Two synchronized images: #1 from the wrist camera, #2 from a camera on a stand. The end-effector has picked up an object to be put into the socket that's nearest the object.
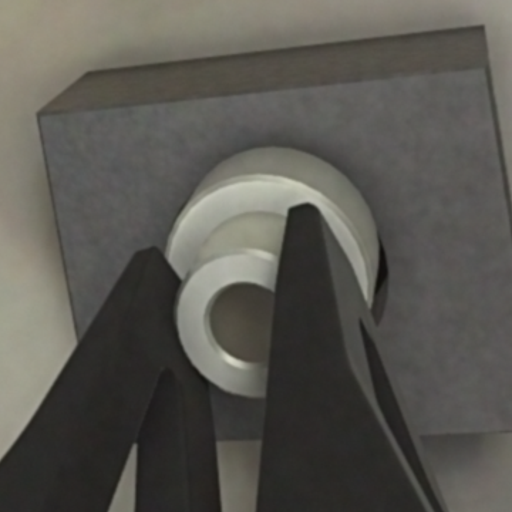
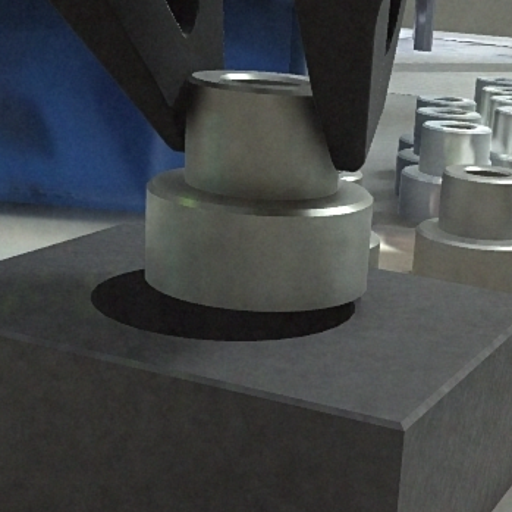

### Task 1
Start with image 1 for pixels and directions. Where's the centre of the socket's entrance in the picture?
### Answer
(275, 271)

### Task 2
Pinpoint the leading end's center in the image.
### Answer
(279, 243)

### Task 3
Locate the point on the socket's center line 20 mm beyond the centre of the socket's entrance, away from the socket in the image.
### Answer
(251, 335)

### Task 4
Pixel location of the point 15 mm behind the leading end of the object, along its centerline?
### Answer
(262, 287)

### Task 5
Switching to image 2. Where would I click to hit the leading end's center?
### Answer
(257, 278)

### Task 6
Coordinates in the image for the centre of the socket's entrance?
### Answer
(225, 298)

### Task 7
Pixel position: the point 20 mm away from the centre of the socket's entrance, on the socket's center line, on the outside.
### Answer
(231, 145)

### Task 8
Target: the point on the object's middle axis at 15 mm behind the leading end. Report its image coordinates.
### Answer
(262, 166)

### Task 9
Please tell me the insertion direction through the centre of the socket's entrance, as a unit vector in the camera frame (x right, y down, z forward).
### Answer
[-0.08, 0.94, 0.32]

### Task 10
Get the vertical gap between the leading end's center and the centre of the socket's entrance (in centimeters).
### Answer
0.20 cm

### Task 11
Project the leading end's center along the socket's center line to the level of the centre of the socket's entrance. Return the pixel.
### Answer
(256, 292)

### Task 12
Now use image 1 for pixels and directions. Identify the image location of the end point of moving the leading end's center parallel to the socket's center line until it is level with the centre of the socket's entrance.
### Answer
(281, 237)

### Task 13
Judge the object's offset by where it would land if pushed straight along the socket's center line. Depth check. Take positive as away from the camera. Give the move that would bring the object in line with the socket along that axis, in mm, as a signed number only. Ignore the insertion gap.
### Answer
+5.3

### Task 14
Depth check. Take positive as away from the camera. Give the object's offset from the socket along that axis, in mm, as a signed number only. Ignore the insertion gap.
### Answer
-5.3
